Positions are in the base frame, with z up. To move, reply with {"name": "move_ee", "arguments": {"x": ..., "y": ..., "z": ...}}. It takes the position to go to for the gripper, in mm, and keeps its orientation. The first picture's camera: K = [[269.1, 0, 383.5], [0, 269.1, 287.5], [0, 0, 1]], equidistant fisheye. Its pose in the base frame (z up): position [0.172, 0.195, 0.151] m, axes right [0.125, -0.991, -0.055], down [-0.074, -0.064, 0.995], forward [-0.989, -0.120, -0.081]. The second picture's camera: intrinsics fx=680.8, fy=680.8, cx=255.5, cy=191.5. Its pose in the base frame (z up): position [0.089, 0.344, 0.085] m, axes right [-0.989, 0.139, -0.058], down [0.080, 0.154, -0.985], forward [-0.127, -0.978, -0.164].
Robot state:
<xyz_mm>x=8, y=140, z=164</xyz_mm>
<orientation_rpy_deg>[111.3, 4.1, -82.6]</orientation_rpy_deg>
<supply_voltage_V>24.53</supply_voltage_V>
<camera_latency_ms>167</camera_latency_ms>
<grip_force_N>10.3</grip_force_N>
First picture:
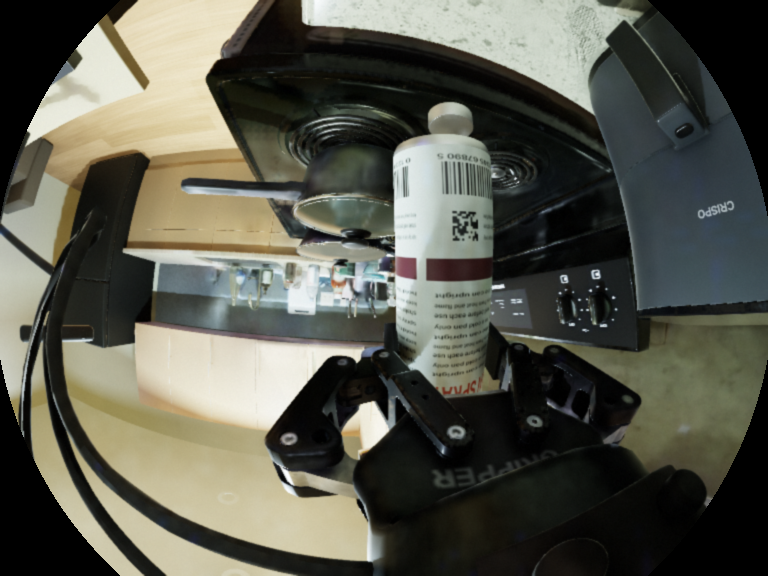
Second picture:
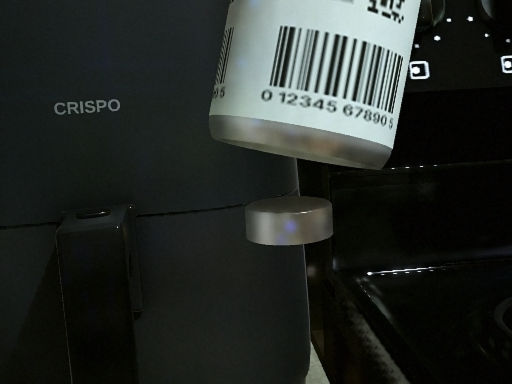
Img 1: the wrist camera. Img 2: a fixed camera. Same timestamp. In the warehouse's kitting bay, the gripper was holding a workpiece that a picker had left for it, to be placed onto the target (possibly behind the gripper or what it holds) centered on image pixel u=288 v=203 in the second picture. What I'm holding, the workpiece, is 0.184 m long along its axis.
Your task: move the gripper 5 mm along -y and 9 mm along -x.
{"name": "move_ee", "arguments": {"x": -1, "y": 135, "z": 164}}
